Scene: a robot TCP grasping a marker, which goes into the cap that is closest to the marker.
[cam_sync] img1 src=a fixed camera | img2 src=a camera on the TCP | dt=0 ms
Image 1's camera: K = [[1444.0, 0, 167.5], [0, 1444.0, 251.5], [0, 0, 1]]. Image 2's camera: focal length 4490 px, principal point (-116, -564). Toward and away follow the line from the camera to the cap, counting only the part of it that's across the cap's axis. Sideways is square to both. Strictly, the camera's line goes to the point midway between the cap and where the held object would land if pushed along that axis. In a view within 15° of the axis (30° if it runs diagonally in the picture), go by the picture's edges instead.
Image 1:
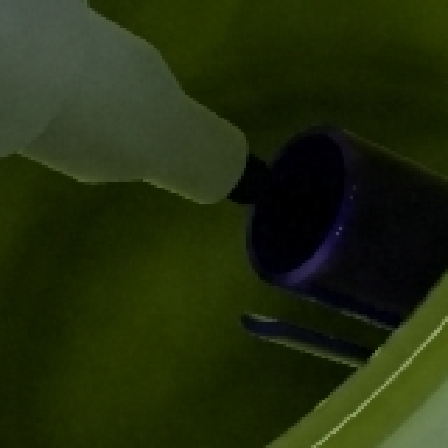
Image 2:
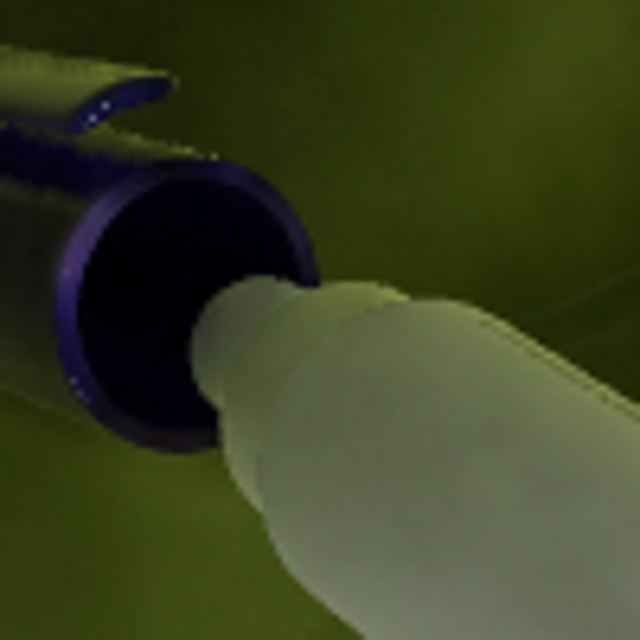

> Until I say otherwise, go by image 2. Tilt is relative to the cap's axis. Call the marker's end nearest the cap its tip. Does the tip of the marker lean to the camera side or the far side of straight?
It leans to the far side, by 5°.
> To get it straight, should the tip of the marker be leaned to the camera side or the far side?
Lean it 5° to the camera side.
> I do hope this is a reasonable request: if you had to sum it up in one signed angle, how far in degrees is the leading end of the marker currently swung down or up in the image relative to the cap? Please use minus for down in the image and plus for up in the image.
+7°
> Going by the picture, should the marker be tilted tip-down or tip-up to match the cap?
tip-down
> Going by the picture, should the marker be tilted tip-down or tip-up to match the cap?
tip-down
